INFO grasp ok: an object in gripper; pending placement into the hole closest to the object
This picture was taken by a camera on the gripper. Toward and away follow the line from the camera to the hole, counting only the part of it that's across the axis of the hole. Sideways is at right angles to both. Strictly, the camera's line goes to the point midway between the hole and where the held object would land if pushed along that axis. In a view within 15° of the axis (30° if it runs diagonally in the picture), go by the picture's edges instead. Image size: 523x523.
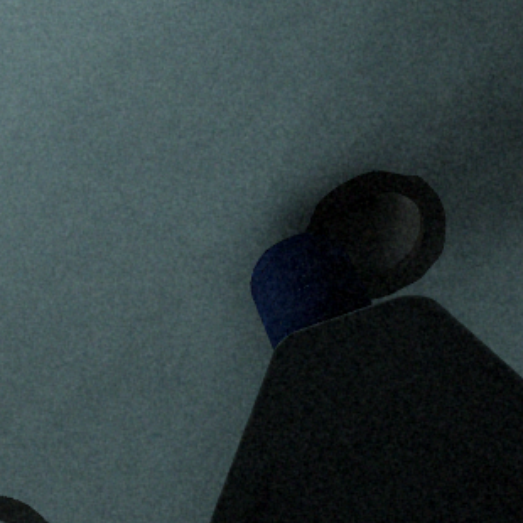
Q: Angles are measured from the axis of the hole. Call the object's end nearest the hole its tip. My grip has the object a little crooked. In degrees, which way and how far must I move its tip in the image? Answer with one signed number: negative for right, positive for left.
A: 3°
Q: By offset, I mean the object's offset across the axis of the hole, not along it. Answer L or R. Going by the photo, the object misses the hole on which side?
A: L
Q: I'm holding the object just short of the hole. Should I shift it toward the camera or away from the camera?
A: I should shift it away from the camera.
